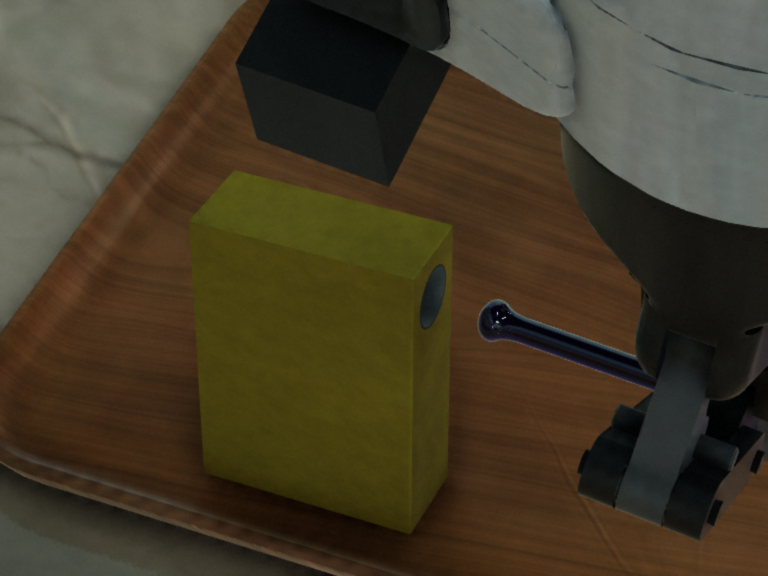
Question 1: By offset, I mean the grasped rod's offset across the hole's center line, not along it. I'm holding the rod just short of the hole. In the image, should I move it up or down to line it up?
up
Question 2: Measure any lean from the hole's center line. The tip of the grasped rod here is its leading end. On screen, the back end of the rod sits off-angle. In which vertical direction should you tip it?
Up
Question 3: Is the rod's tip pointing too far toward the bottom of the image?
No
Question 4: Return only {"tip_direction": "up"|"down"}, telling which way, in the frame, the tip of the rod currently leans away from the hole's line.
{"tip_direction": "up"}
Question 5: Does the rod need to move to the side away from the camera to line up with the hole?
No
